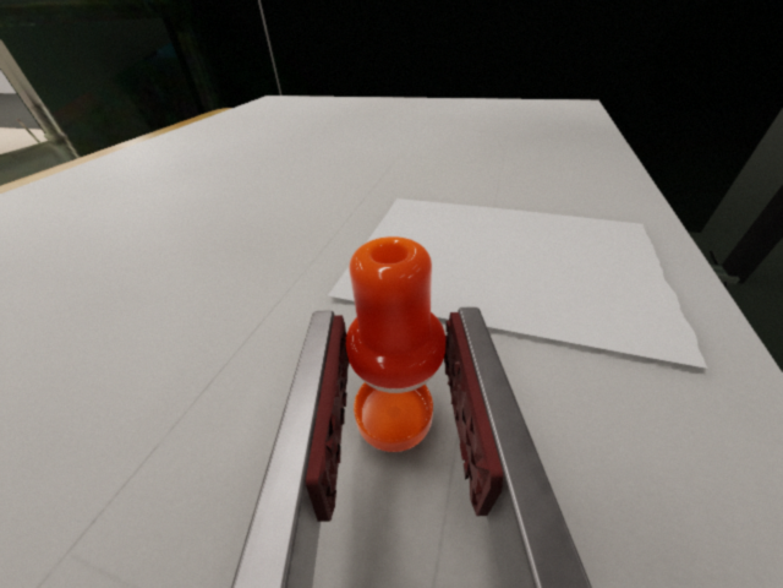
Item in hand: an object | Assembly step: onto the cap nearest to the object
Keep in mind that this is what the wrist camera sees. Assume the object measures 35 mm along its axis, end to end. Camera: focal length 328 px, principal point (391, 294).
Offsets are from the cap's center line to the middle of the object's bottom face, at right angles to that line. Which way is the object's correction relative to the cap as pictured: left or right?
Left
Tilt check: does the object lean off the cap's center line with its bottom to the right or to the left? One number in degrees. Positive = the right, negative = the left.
1
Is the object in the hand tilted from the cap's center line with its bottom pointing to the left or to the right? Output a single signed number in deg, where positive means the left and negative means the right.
-1
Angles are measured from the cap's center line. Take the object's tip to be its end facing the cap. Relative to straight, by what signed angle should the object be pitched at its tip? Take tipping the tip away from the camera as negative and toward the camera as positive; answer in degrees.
-2°
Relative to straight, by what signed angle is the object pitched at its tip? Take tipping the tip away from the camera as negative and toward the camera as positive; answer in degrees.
+2°
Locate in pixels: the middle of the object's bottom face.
(397, 361)
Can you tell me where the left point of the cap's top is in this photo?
(353, 405)
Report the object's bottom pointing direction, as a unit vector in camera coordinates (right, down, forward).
[0.06, 0.77, 0.63]
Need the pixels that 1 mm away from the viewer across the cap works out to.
2.9
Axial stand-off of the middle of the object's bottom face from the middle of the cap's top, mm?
21.0 mm
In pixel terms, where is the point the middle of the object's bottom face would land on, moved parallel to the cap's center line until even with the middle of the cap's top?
(399, 401)
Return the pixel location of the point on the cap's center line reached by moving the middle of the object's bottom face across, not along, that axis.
(390, 362)
